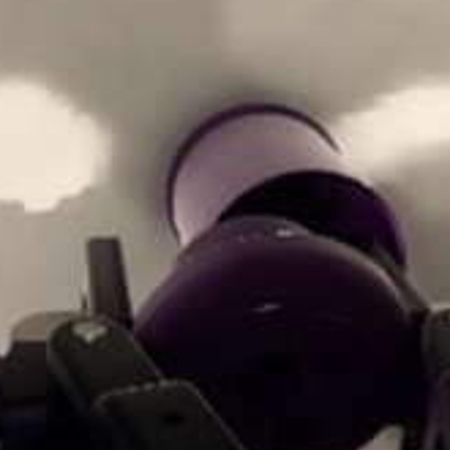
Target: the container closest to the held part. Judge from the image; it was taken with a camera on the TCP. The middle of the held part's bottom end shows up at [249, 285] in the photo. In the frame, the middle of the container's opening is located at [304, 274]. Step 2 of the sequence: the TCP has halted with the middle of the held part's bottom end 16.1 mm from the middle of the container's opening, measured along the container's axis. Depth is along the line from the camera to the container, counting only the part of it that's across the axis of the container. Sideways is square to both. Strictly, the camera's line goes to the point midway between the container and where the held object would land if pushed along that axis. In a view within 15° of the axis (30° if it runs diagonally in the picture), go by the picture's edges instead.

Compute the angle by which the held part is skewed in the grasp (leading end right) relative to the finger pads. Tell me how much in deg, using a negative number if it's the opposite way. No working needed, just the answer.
0
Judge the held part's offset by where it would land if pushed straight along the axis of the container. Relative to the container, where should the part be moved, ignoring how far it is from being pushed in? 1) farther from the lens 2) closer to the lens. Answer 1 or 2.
1
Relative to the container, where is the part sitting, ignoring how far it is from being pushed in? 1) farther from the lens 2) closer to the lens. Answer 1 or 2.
2
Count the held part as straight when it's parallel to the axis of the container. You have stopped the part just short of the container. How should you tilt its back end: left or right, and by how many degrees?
Right, 6°
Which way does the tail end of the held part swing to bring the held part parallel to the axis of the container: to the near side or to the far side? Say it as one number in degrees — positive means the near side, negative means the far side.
11
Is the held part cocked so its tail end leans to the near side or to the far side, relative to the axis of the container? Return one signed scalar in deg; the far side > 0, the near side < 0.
11
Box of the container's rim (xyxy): [204, 178, 399, 363]
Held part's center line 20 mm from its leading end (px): [268, 360]
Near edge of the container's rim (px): [262, 189]
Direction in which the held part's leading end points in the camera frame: [-0.02, -0.55, 0.83]
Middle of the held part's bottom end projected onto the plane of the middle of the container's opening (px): [234, 251]
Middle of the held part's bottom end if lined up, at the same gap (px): [324, 310]
